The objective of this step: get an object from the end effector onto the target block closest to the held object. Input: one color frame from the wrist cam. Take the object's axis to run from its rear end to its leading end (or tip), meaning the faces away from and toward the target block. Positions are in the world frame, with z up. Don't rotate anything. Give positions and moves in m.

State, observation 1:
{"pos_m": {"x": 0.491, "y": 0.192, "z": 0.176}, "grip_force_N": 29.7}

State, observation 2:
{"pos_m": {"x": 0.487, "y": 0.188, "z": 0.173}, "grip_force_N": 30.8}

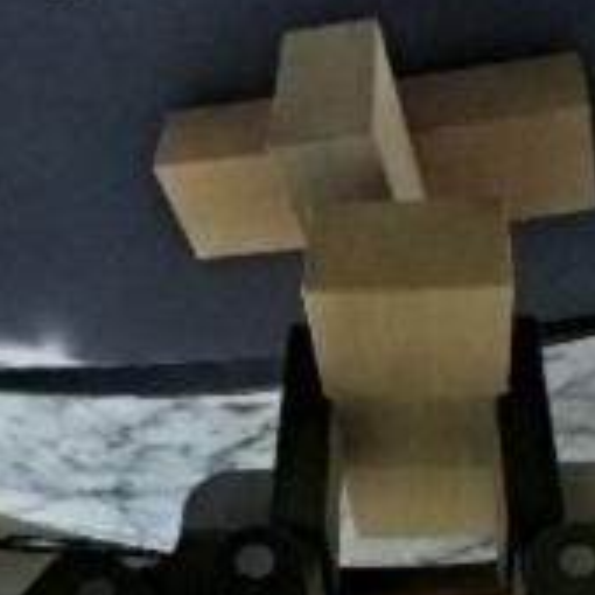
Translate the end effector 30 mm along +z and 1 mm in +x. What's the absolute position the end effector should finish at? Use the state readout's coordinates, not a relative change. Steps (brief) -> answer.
Now at {"x": 0.487, "y": 0.188, "z": 0.173}
Move by {"x": 0.001, "y": 0.000, "z": 0.030}
x: 0.487 + 0.001 = 0.488
y: 0.188 + 0.000 = 0.188
z: 0.173 + 0.030 = 0.203
=> {"x": 0.488, "y": 0.188, "z": 0.203}
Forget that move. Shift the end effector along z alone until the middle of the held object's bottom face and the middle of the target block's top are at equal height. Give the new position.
{"x": 0.487, "y": 0.188, "z": 0.167}
